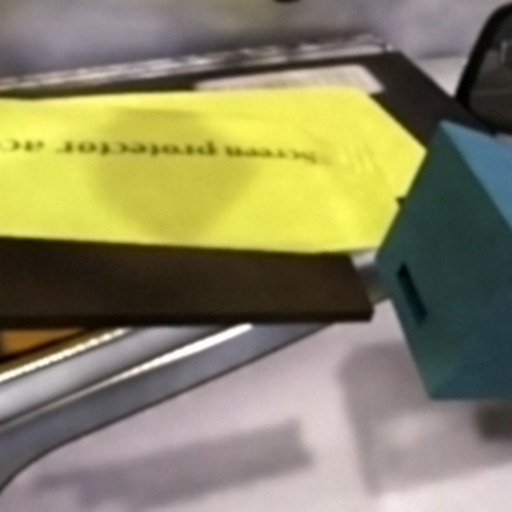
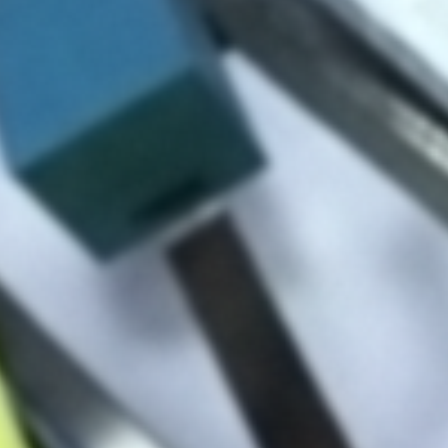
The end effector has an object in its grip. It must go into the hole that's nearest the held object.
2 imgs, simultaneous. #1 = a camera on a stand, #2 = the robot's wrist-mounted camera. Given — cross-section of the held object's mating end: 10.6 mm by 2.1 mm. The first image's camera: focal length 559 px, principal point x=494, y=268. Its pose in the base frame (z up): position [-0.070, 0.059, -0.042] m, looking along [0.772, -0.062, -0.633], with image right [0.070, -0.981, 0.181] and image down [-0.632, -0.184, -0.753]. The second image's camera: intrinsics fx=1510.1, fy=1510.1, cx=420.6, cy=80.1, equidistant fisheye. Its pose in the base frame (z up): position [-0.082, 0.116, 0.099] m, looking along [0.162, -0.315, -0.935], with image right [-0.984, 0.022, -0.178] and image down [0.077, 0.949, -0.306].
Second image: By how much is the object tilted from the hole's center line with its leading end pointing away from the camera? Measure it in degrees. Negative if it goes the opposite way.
-4.7
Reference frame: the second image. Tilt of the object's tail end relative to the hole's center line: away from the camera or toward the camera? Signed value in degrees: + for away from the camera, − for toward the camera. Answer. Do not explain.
+4.7
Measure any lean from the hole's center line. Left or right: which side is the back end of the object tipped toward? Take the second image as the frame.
Right
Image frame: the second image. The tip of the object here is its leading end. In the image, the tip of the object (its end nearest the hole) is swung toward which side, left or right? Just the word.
left
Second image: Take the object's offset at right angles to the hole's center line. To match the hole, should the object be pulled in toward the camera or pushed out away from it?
Pushed out
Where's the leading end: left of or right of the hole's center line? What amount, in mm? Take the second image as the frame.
2.2 mm right
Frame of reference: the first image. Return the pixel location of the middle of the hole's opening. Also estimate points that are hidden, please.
x=411, y=294
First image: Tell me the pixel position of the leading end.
x=362, y=287
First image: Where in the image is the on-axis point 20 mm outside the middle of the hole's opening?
x=269, y=278
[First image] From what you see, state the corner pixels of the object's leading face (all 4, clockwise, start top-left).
x=354, y=254, x=375, y=311, x=370, y=322, x=349, y=266
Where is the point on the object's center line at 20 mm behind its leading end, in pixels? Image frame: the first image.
x=187, y=285
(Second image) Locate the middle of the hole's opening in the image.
x=167, y=201
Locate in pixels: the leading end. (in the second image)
x=195, y=229
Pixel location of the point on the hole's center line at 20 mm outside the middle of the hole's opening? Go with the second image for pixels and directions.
x=209, y=306
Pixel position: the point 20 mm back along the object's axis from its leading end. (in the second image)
x=253, y=343
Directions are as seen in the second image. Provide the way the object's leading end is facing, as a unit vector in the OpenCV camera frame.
[-0.45, -0.69, 0.57]
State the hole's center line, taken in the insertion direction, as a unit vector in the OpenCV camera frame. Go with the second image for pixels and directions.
[-0.39, -0.66, 0.65]
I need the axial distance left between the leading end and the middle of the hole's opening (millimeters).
9.4
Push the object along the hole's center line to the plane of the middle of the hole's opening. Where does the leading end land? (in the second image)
x=176, y=182
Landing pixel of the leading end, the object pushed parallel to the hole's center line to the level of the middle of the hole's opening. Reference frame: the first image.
x=424, y=294
